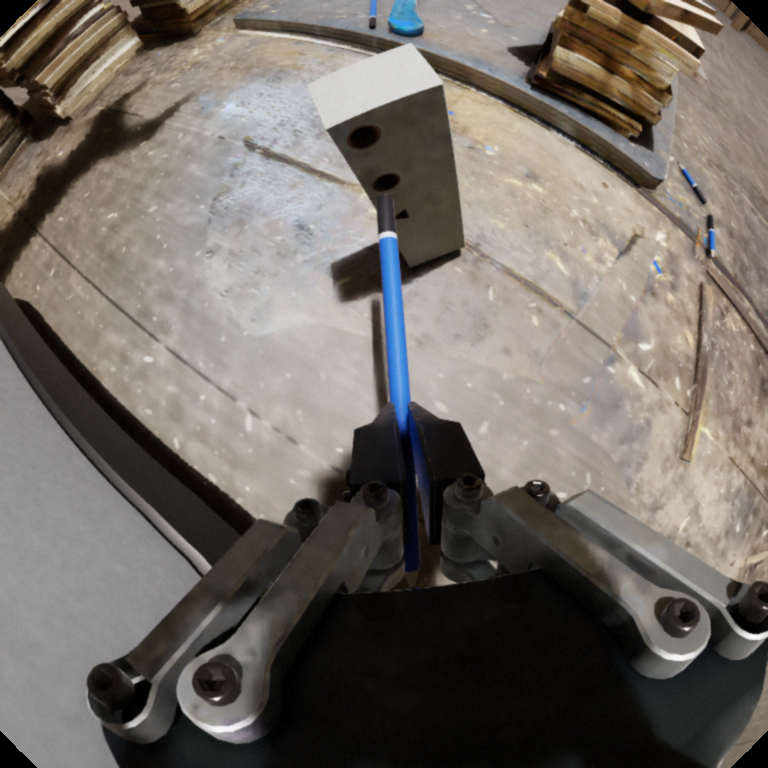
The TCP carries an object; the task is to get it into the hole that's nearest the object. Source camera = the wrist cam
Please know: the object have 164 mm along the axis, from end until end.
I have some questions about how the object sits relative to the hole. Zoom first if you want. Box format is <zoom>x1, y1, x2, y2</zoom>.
<zoom>350, 160, 450, 260</zoom>
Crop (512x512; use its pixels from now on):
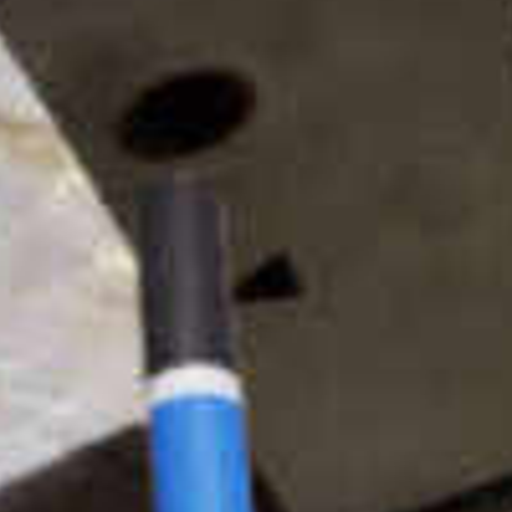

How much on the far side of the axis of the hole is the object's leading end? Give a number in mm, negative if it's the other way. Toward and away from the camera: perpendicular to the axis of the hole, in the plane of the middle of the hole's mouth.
1.6

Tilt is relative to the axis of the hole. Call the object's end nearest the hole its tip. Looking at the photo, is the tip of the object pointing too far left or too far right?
It's pointing too far right.

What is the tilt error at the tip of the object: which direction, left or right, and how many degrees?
Right, 14°

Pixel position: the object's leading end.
(175, 188)

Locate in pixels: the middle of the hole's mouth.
(186, 115)

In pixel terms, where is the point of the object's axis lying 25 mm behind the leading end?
(197, 442)

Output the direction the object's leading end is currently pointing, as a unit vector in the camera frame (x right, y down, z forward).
[-0.07, -0.99, 0.09]

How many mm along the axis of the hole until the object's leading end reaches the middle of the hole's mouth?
5.6 mm

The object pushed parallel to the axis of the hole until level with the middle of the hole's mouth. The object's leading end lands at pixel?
(154, 140)

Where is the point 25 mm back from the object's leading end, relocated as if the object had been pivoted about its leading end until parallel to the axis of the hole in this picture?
(276, 428)
